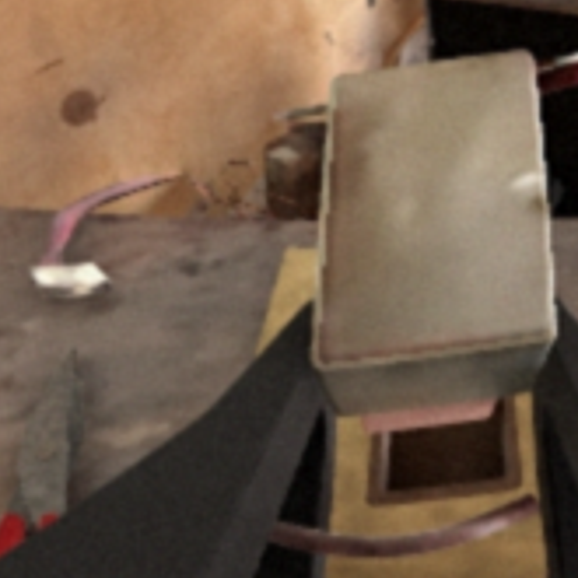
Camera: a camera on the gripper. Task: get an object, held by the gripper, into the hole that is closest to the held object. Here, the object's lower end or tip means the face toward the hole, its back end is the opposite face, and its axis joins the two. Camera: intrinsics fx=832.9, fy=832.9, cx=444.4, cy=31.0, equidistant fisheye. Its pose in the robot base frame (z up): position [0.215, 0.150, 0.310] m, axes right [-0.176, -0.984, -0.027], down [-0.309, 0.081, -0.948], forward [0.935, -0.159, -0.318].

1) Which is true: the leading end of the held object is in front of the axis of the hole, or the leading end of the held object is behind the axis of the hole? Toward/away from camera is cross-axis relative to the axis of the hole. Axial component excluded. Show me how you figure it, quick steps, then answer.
Lower end at (427, 326), hole at (444, 413)
Gap along the axis ≈ 24.6 mm
Pushed straight in, it lands at (432, 426)
Its miss has a component of 11.7 px toward the viewer
Scale that way ≈ 3.64 px/mm
Offset = 11.7 / 3.64 = 3.2 mm
Final answer: In front

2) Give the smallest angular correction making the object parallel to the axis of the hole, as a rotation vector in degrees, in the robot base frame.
[5, 33, 0]

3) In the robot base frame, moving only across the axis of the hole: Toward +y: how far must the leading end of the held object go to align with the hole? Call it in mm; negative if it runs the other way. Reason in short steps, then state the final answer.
Move to the right ≈ 2.3 mm, along [-0.14, -0.99, 0.00]
Move away from the viewer ≈ 3.2 mm, along [0.99, -0.14, 0.00]
y: 2.3 × -0.99 + 3.2 × -0.14 = -2.7 mm
Final answer: -2.7

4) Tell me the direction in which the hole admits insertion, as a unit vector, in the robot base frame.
[0.00, 0.00, -1.00]

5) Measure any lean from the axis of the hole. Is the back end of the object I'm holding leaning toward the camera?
Yes.

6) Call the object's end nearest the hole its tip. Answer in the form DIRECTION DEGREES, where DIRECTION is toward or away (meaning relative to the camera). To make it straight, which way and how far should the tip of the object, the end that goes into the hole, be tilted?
toward 34

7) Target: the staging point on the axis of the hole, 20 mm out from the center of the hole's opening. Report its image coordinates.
(441, 335)

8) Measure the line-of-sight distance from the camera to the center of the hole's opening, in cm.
16.4 cm

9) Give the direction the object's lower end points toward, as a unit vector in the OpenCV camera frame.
[0.00, 0.62, 0.79]

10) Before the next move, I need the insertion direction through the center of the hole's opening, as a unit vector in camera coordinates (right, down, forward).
[0.03, 0.95, 0.32]

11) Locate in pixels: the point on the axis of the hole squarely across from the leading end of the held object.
(440, 314)

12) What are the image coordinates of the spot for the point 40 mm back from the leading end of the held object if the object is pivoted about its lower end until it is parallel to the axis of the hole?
(418, 115)

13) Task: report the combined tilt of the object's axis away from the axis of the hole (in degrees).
34°
